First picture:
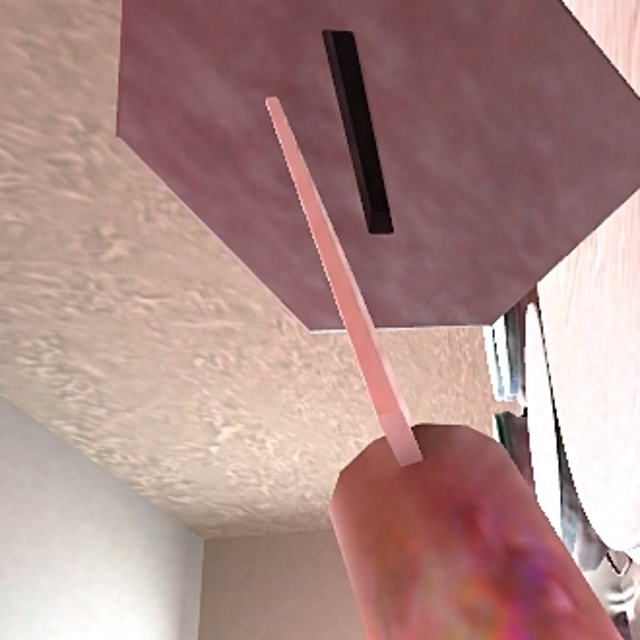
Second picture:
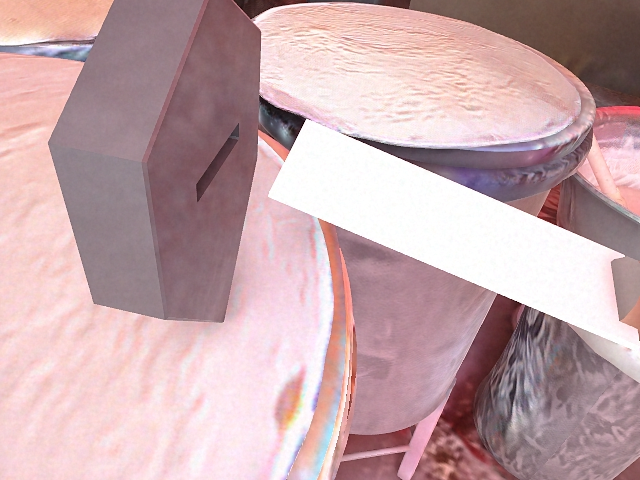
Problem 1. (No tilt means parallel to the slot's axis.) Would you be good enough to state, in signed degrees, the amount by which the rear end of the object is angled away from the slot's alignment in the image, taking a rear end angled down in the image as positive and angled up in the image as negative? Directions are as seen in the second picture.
+12°

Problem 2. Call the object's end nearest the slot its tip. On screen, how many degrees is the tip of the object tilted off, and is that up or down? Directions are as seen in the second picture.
12°, up

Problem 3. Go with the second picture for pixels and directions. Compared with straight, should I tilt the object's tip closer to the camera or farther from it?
Farther from the camera.

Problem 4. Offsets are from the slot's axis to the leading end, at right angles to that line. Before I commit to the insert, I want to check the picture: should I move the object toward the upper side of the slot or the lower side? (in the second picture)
Move it toward the lower side in the picture.

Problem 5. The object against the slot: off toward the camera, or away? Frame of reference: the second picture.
toward the camera

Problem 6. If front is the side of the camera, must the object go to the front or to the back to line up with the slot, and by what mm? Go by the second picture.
To the back, 8 mm.
